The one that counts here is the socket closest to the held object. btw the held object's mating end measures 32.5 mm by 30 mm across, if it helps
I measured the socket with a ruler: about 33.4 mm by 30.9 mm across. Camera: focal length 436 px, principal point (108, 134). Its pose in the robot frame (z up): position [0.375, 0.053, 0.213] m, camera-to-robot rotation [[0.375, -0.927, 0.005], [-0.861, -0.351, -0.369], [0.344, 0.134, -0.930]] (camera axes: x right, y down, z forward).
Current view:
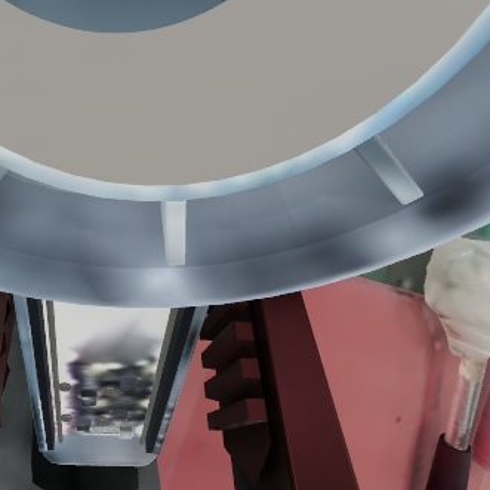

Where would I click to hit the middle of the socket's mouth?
(85, 418)
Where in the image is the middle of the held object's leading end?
(100, 394)
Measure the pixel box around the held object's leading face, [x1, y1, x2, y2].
[37, 334, 161, 468]
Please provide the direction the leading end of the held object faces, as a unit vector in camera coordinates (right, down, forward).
[-0.04, 0.79, 0.61]
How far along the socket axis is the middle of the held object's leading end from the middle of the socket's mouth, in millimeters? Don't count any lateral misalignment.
7.9 mm
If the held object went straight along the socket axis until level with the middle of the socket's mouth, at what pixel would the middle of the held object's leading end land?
(86, 405)
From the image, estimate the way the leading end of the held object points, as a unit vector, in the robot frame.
[-0.74, -0.47, -0.48]
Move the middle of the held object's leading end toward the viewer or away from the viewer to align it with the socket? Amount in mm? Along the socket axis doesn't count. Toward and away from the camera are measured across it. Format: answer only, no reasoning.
Toward, 2.4 mm
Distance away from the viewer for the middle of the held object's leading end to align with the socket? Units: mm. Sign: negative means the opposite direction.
-2.4
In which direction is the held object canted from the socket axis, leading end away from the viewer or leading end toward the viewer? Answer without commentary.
Away
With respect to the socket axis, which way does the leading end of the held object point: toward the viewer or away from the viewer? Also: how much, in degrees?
Away, 23°
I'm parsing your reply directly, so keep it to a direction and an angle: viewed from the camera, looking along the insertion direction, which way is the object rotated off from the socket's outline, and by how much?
clockwise 6°
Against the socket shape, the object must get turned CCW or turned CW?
CCW
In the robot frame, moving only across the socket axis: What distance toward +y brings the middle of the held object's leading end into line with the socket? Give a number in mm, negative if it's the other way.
0.7
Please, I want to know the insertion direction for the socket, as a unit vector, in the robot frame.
[-0.85, 0.00, -0.53]
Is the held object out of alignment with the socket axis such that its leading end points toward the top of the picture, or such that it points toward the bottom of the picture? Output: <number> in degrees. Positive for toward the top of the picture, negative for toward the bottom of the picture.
-16
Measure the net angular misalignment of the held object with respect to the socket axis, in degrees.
28°
